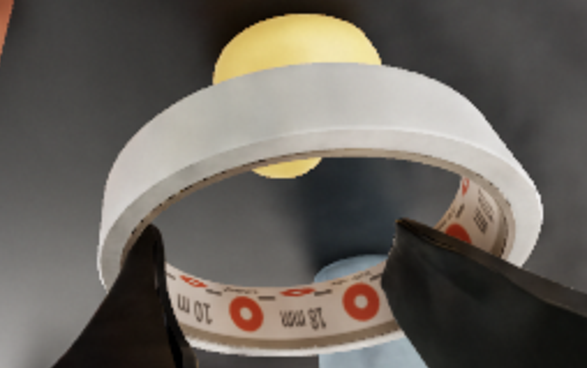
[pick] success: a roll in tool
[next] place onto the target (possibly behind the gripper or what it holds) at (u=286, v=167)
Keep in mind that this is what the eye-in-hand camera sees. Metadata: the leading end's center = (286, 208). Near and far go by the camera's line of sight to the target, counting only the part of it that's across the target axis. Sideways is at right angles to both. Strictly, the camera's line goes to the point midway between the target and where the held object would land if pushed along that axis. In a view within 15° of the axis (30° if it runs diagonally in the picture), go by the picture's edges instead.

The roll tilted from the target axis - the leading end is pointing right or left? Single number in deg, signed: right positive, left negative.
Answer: -1
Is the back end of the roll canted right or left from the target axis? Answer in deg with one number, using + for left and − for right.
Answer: -1
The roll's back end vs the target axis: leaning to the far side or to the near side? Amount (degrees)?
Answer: near side, 6°
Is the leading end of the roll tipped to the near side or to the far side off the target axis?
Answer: far side
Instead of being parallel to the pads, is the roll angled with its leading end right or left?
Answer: right
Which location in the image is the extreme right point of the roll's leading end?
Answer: (494, 171)
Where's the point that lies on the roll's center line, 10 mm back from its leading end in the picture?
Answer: (295, 243)
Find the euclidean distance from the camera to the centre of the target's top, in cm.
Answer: 13.6 cm
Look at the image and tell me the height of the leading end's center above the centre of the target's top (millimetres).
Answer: 14.2 mm
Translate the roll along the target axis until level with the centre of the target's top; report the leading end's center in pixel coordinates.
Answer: (276, 161)
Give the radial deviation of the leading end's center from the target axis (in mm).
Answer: 4.3 mm
